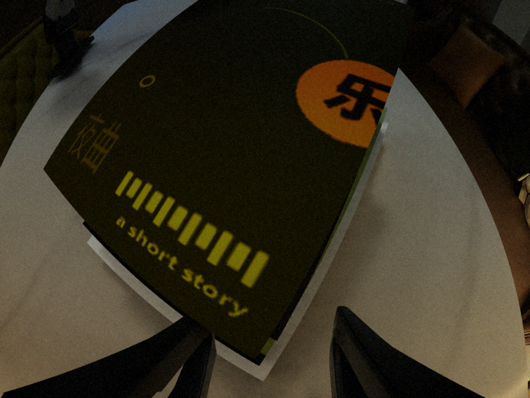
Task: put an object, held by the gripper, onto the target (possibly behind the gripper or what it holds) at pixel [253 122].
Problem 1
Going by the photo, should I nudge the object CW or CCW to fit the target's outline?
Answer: Nudge it 2° CCW.

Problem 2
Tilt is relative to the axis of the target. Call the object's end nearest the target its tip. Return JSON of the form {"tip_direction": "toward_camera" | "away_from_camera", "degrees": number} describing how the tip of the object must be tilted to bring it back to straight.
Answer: {"tip_direction": "toward_camera", "degrees": 9}

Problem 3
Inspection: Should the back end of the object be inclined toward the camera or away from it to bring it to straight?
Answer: The back end should be inclined 9° away from the camera.

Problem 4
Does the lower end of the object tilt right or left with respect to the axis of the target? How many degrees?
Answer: right, 9 degrees

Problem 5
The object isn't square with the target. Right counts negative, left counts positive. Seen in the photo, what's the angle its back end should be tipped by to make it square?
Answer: -9°

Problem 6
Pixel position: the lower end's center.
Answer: (248, 89)

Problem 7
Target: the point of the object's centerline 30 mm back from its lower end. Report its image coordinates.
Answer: (237, 50)

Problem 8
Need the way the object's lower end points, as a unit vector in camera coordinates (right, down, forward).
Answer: [0.14, 0.33, 0.94]

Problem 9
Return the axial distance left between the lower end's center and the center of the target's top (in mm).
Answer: 27 mm

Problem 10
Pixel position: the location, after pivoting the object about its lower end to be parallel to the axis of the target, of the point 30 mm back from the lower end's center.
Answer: (246, 45)

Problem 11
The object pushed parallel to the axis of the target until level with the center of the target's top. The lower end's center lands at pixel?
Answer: (250, 122)
